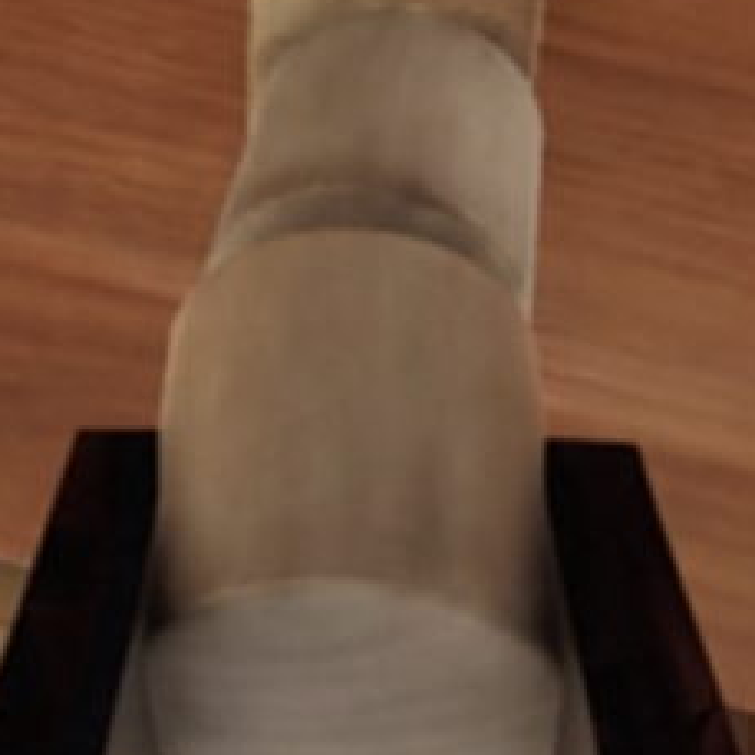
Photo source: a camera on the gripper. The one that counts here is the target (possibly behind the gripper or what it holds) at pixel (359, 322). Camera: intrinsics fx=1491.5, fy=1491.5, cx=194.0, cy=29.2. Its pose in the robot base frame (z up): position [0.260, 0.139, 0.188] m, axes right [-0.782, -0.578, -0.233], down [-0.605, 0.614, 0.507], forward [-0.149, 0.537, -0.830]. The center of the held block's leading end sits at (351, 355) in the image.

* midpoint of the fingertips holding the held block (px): (353, 548)
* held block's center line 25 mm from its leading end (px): (350, 649)
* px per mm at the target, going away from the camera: 8.6
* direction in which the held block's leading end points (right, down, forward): [0.09, -0.60, 0.80]
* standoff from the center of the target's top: 10.1 mm
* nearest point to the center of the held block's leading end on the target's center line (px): (342, 406)
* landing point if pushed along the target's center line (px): (368, 273)

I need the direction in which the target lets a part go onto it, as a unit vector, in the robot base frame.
[0.00, 0.00, -1.00]

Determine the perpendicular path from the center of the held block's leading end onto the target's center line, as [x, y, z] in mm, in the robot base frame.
[-3.0, 4.8, 0.0]

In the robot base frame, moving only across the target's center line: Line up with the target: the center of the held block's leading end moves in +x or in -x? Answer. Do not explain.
-x

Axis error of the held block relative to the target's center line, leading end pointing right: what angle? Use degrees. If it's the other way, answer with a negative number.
-9.0

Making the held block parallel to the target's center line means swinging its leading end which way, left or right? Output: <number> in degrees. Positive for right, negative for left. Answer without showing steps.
9.0

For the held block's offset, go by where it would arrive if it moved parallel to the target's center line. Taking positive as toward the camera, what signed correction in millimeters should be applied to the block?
-5.7 mm

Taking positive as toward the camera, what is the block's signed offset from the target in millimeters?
+5.7 mm

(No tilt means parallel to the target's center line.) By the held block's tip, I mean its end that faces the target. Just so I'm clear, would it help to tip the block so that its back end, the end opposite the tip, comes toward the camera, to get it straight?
Yes

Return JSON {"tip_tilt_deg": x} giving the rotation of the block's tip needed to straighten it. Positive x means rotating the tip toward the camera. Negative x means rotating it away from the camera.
{"tip_tilt_deg": -4.7}
